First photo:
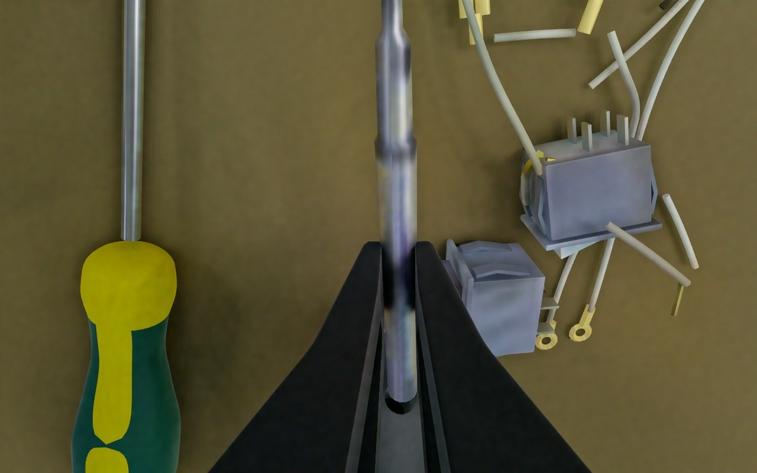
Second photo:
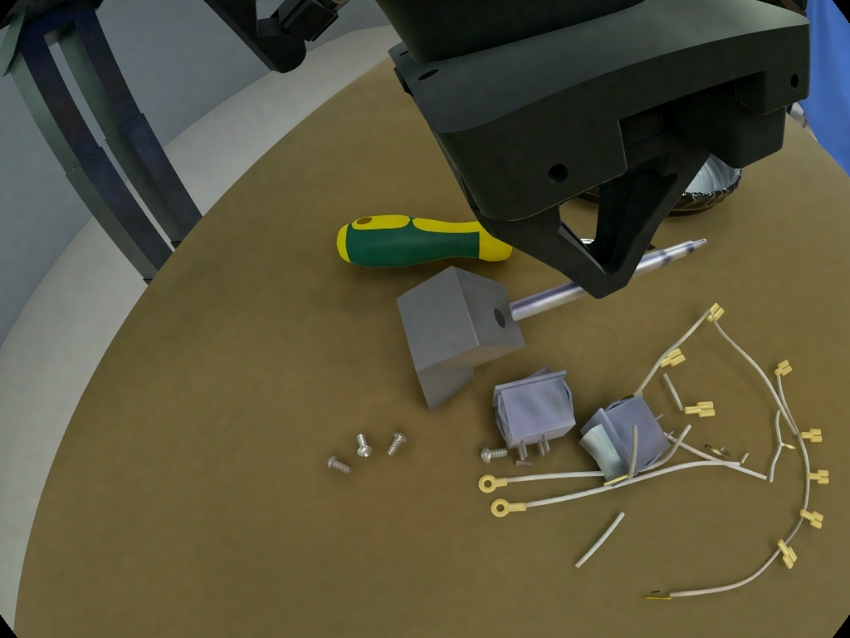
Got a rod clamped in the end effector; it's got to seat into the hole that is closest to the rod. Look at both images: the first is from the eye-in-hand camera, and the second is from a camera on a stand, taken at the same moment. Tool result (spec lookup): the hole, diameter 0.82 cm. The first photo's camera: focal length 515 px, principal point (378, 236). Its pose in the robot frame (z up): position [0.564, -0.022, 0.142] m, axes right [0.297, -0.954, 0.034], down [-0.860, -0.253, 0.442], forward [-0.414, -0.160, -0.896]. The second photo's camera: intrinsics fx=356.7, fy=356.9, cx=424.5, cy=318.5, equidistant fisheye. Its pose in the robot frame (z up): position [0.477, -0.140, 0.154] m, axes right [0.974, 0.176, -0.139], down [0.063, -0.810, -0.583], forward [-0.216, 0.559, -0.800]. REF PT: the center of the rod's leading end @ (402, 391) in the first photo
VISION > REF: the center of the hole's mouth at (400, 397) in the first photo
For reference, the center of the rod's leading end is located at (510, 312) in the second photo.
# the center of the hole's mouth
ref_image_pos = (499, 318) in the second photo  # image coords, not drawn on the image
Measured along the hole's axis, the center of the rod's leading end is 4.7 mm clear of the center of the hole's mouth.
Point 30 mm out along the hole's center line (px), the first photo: (424, 364)
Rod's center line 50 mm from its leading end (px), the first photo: (398, 230)
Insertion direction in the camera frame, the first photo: [-0.13, 0.50, 0.86]
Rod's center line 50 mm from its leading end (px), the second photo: (625, 271)
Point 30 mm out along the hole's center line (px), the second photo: (570, 285)
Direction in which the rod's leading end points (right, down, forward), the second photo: [-0.93, 0.33, 0.16]
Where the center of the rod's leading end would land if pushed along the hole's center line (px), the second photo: (500, 317)
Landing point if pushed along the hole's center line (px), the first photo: (399, 396)

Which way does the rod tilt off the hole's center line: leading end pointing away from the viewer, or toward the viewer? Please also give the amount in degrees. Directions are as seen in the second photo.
Toward, 23.9°

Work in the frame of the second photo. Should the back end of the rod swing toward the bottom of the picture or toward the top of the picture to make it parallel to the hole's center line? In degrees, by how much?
Up, 5.3°

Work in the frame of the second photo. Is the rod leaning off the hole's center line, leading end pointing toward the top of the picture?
Yes
